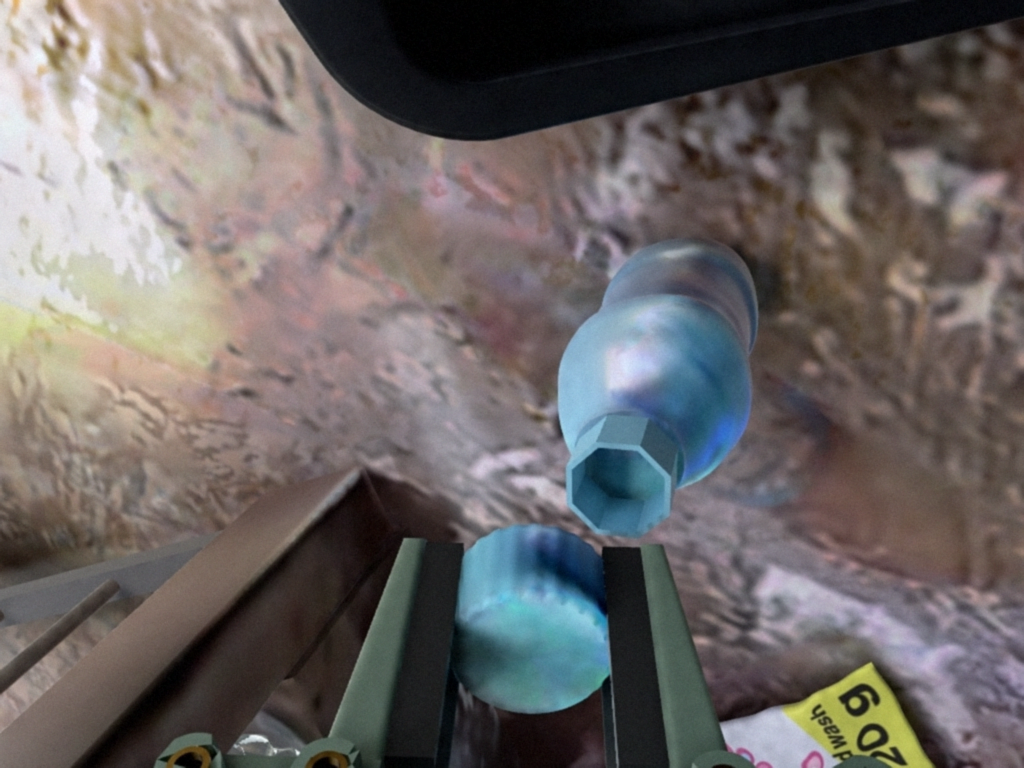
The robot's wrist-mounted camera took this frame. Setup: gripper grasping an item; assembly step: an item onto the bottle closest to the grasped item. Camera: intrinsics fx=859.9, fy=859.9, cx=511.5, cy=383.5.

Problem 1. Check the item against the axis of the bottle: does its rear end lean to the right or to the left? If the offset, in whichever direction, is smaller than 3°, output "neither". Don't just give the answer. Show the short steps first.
Leading end at (532, 585)
10 mm back along its center line: (531, 620)
If it were straight, that would be at (519, 615)
The difference has a component of 13.1 px to the right
At about 5.25 px/mm, that's 13.1 / 5.25 = 2.5 mm
Its rear end leans asin(2.5 / 10) = 14° that way, so its leading end points to the left
Answer: Right
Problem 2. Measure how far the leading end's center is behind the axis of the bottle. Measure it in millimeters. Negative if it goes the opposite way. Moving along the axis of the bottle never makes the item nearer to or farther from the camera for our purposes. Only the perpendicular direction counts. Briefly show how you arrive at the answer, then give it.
Leading end at (532, 585), bottle at (617, 491)
Gap along the axis ≈ 37.4 mm
Pushed straight on, it lands at (571, 496)
Its miss has a component of 21.8 px away from the viewer
Scale that way ≈ 3.62 px/mm
Offset = 21.8 / 3.62 = 6.0 mm
Answer: 6.0
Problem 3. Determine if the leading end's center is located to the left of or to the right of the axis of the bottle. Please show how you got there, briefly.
Leading end at (532, 585), bottle at (617, 491)
Gap along the axis ≈ 37.4 mm
Pushed straight on, it lands at (571, 496)
Its miss has a component of 41.6 px to the left
Scale that way ≈ 4.23 px/mm
Offset = 41.6 / 4.23 = 9.8 mm
Answer: Left
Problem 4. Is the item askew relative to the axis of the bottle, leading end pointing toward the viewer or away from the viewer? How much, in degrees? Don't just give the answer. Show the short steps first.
Leading end at (532, 585)
10 mm back along its center line: (531, 620)
If it were straight, that would be at (519, 615)
The difference has a component of 1.7 px away from the viewer
At about 4.13 px/mm, that's 1.7 / 4.13 = 0.4 mm
Its rear end leans asin(0.4 / 10) = 2° that way, so its leading end points toward the viewer
Answer: Toward, 2°
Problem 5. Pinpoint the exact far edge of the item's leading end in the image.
(511, 640)
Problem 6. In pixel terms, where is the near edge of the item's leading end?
(555, 525)
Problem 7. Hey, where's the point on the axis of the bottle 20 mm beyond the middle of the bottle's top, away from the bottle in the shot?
(602, 535)
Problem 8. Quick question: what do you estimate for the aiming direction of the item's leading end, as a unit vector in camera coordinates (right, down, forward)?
[0.04, -0.48, 0.88]
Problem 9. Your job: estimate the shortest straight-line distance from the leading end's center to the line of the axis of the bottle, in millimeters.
11.5 mm
